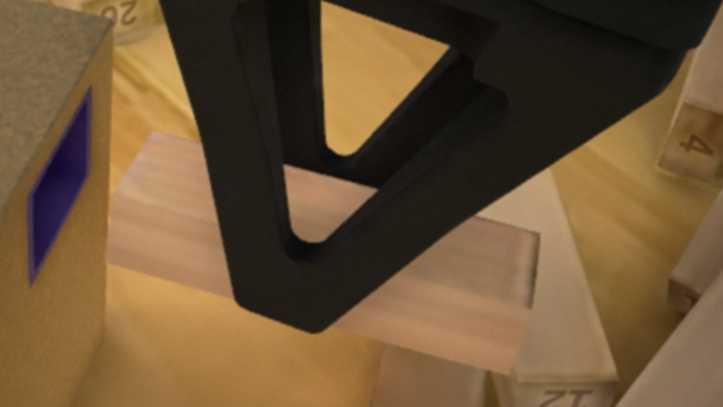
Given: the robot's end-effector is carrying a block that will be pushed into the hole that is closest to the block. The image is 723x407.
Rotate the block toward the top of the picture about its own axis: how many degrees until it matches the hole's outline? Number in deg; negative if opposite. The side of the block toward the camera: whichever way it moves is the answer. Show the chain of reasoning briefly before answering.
Across its leading end, its midline runs from (123, 227) to (132, 160)
Matched to the hole, that would run from (125, 223) to (130, 164)
So it's rolled about 9° toward the top of the picture
So: -9

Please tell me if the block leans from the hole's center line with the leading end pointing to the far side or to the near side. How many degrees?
0°

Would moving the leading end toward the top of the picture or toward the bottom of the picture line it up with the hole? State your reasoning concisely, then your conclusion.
Leading end at (127, 194), hole at (61, 184)
Gap along the axis ≈ 11.8 mm
Pushed straight in, it lands at (60, 177)
Its miss has a component of 6.2 px toward the top of the picture
Scale that way ≈ 6.03 px/mm
Offset = 6.2 / 6.03 = 1.0 mm
So: down

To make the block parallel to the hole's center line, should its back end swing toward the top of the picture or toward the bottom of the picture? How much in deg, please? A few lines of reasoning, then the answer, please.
Leading end at (127, 194)
50 mm back along its center line: (425, 275)
If it were straight, that would be at (427, 267)
The difference has a component of 8.4 px toward the bottom of the picture
At about 6.29 px/mm, that's 8.4 / 6.29 = 1.3 mm
Its back end leans asin(1.3 / 50) = 1° that way, so its leading end points toward the top of the picture
So: up, 1°
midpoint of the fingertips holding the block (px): (293, 273)
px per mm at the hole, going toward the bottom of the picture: 6.0
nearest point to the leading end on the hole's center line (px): (128, 200)
